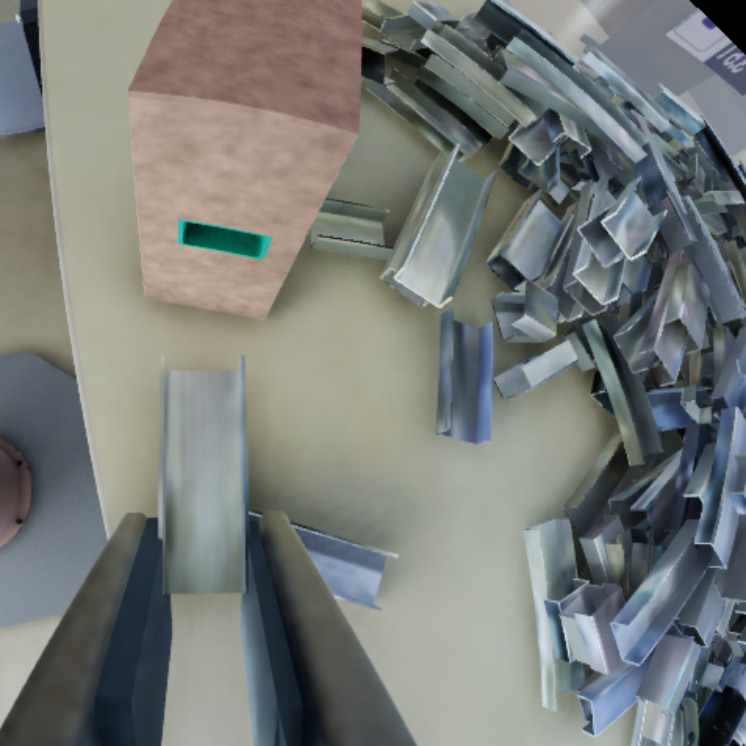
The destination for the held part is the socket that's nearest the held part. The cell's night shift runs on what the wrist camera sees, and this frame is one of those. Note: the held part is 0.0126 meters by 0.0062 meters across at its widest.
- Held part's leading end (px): [202, 363]
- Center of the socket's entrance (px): [223, 239]
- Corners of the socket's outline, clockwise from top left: [183, 221], [266, 236], [259, 258], [182, 243]
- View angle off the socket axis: 56.8 degrees
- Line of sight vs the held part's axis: 64.7 degrees
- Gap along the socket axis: 23.7 mm
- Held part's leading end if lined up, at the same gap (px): [198, 363]
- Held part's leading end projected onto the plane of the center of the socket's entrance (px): [227, 239]
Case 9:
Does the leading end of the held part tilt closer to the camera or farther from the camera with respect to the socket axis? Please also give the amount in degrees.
Farther, 7.0 degrees
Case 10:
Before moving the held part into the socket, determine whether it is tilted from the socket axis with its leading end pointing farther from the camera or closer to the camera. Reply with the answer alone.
Farther
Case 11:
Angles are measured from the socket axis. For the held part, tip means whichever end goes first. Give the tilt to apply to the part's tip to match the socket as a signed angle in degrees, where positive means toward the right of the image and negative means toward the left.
+9.6°
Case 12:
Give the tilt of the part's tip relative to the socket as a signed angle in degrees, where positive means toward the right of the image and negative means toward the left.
-9.6°
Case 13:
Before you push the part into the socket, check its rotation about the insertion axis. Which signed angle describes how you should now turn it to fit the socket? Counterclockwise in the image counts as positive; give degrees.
-4.5°
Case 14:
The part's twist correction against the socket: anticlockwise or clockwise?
The twist correction is clockwise.
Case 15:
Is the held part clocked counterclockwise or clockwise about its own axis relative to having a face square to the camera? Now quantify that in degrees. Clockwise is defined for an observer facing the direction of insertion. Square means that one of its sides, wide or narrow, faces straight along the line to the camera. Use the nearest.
Clockwise, 0.1 degrees
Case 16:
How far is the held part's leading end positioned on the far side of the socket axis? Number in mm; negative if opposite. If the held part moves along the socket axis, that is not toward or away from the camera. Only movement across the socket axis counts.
-0.3
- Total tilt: 11.8 degrees
